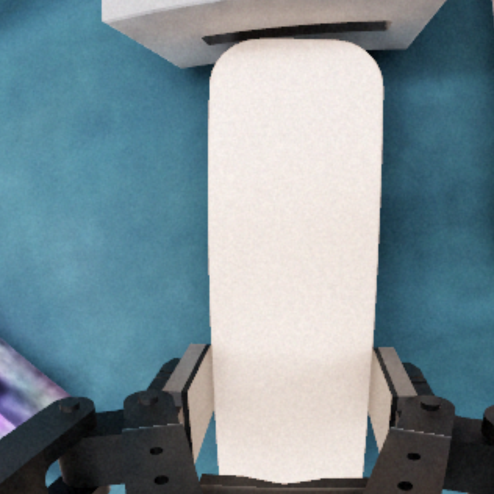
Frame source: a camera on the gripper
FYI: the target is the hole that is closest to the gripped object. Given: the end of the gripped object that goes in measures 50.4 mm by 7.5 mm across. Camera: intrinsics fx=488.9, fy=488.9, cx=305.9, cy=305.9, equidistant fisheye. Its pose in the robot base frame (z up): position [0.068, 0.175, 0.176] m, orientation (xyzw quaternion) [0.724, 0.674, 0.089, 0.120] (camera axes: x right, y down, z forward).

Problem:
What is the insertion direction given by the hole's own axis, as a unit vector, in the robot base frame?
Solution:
[-1.00, 0.00, 0.00]

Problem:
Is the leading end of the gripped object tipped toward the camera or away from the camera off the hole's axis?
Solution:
Away

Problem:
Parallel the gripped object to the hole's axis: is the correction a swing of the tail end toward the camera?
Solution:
No

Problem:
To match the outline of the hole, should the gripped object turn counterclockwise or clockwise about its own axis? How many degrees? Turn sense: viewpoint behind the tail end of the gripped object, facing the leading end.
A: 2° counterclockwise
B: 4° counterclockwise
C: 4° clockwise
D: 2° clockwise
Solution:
A

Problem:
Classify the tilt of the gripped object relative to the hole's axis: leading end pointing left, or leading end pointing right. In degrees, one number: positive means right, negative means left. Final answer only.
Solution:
5

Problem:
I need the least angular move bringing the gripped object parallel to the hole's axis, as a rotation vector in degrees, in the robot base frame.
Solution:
[0, 2, 5]

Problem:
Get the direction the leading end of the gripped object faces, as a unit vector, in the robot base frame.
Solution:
[-1.00, 0.09, -0.03]

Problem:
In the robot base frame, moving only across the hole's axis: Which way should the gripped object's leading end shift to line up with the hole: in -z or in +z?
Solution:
+z

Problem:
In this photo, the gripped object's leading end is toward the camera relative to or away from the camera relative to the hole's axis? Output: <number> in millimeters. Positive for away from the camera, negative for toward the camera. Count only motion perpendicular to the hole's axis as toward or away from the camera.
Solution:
3
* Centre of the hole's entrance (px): [296, 30]
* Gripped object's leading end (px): [297, 41]
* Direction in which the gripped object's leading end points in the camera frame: [0.02, -0.96, -0.26]
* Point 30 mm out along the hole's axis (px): [304, 129]
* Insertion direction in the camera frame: [-0.08, -0.95, -0.29]
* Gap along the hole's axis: 3 mm
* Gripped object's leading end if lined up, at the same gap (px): [297, 38]
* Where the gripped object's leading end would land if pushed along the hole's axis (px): [296, 33]
